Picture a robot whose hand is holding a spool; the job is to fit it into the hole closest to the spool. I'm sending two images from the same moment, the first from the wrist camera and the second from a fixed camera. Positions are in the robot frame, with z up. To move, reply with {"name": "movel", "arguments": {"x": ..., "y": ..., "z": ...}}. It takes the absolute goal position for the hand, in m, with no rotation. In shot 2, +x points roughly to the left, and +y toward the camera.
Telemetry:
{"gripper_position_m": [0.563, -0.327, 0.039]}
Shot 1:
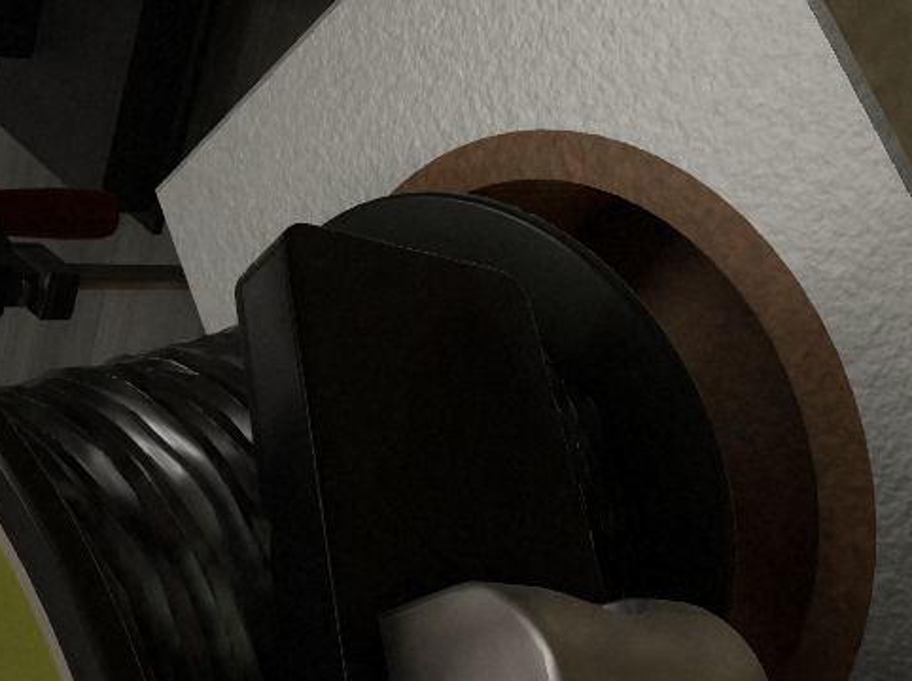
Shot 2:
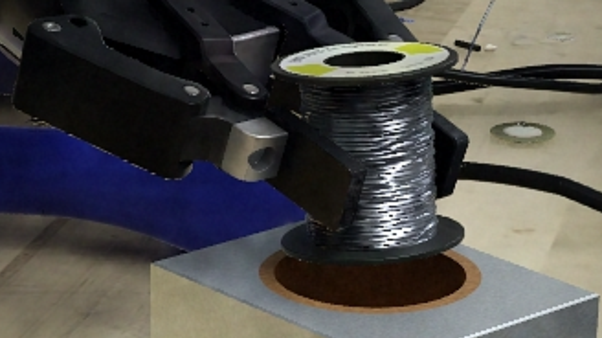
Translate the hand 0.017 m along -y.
{"name": "movel", "arguments": {"x": 0.563, "y": -0.344, "z": 0.039}}
